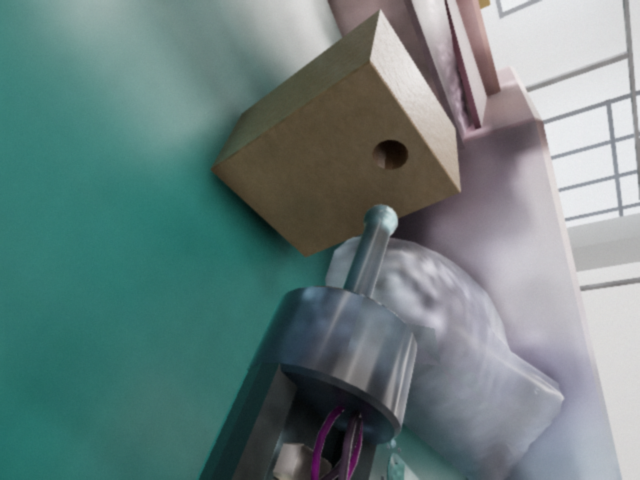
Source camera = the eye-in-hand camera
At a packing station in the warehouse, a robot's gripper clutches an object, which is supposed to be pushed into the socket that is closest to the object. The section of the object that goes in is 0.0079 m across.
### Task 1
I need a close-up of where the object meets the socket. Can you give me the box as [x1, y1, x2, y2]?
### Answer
[290, 90, 490, 290]
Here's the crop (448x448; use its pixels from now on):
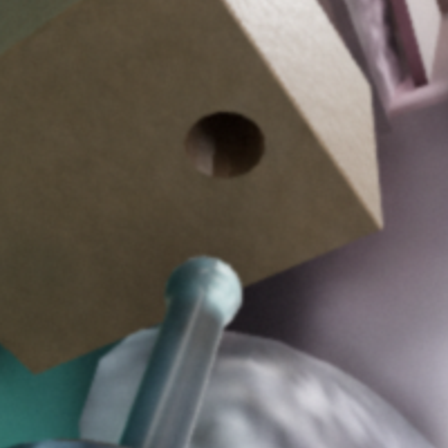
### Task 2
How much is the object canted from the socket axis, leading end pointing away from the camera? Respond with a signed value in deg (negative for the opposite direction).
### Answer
-2
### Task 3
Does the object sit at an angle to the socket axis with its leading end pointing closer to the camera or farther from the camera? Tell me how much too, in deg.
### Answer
2 deg closer
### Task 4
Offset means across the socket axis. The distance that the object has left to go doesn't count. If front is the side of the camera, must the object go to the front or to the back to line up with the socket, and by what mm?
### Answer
To the front, 0.9 mm.
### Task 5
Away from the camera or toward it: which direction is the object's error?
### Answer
Away from the camera.
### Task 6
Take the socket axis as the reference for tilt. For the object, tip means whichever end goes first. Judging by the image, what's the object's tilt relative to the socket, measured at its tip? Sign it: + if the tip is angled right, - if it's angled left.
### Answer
9°
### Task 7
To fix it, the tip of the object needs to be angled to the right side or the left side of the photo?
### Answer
It needs to be angled to the left side.
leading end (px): (211, 269)
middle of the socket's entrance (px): (224, 146)
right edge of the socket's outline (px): (265, 148)
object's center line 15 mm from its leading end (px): (175, 376)
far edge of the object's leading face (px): (209, 290)
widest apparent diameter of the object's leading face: 60 px
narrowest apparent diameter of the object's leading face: 43 px
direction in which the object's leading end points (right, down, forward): [0.32, -0.72, 0.62]
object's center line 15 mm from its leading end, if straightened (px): (200, 377)
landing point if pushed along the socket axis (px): (222, 152)
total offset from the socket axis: 0.9 mm
